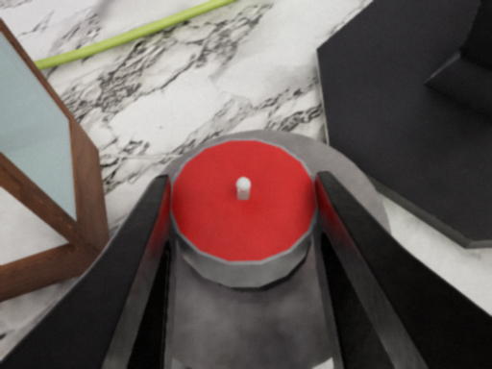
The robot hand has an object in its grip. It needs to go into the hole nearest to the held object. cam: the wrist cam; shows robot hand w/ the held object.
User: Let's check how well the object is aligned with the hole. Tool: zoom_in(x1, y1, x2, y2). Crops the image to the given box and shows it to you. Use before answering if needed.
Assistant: zoom_in(60, 79, 350, 369)
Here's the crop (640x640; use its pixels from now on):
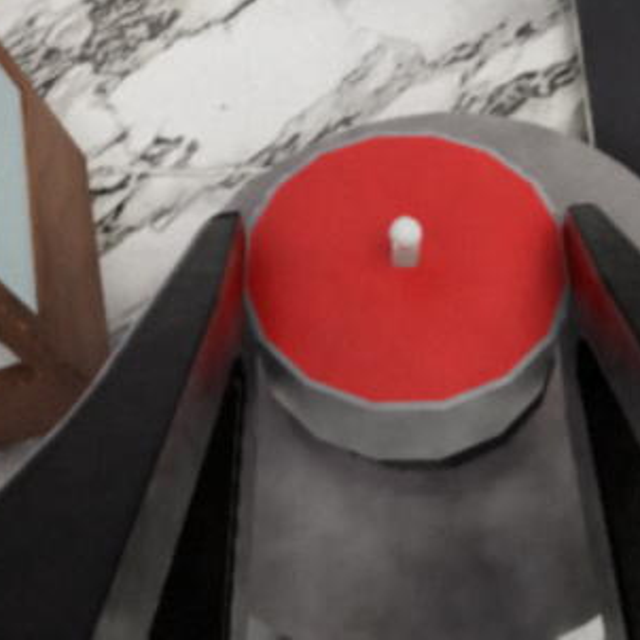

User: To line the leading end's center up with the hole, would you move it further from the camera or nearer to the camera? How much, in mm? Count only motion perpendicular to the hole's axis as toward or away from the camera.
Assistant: further, 7 mm

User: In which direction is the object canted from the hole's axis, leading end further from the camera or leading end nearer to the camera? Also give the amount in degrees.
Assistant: nearer, 1°

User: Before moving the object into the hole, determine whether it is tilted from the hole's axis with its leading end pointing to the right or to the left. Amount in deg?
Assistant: left, 8°

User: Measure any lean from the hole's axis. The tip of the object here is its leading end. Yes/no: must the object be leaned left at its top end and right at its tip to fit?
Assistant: yes

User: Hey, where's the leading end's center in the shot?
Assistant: (406, 316)

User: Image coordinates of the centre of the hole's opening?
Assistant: (424, 341)

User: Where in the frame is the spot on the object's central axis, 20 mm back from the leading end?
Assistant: (405, 225)

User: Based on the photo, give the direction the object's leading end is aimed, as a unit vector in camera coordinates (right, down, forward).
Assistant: [0.00, 0.57, 0.82]

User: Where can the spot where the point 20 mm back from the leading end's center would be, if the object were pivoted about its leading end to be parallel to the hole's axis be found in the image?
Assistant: (380, 234)

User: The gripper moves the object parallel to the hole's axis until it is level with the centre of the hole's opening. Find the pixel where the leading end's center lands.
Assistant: (427, 382)
